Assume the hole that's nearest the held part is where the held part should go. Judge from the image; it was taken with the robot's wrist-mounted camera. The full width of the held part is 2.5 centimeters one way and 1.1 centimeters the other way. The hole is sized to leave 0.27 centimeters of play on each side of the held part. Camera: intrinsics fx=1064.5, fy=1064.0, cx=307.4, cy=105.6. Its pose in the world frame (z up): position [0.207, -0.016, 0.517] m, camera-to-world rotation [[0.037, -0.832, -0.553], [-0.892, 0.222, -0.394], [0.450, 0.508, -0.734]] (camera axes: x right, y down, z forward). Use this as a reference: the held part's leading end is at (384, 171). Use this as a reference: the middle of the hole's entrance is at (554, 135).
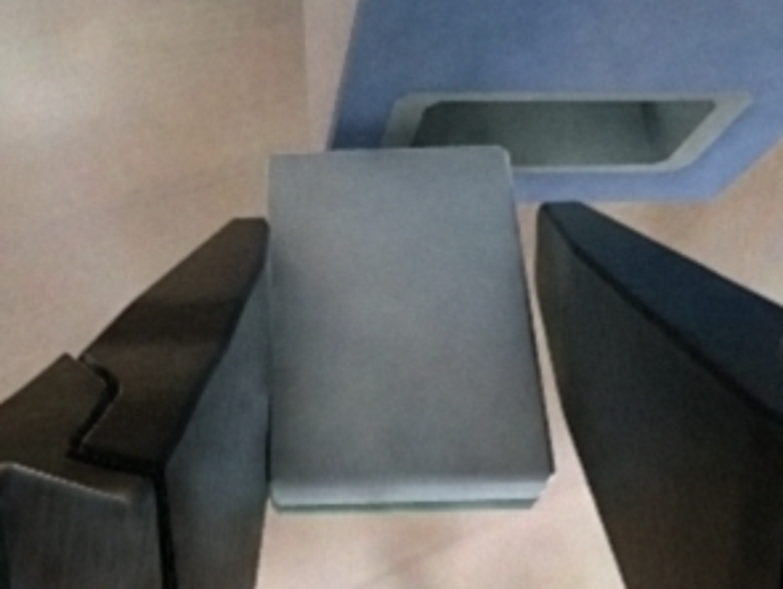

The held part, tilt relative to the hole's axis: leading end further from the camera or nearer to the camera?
further
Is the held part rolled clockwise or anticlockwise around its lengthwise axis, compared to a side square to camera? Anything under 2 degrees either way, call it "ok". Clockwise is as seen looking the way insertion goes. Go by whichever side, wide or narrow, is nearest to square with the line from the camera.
clockwise
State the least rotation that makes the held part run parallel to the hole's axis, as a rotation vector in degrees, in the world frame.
[2, -6, 4]
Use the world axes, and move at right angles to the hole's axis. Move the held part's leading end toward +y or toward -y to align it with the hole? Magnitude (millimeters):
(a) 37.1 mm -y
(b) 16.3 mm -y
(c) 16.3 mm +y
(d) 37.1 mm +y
b
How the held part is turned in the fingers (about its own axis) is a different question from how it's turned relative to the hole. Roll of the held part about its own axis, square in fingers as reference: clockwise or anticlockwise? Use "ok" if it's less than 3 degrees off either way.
ok
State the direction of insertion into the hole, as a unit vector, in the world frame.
[0.49, -0.34, -0.80]
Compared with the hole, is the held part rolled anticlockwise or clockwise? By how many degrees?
5 degrees anticlockwise
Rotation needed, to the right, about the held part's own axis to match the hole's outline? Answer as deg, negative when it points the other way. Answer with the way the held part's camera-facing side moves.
+5
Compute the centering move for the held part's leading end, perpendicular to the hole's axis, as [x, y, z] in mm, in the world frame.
[2.5, -16.3, 8.3]
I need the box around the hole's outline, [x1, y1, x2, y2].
[401, 99, 723, 167]
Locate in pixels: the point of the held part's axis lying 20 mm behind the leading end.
(397, 350)
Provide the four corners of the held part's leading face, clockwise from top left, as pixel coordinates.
(265, 147), (508, 140), (495, 193), (270, 200)
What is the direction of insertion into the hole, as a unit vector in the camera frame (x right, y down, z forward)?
[-0.04, -0.89, 0.45]
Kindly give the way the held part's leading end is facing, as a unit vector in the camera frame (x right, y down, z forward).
[-0.02, -0.83, 0.56]
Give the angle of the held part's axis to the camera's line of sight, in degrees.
59
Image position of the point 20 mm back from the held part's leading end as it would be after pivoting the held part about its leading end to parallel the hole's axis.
(400, 358)
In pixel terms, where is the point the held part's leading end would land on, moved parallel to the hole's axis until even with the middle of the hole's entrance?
(382, 148)
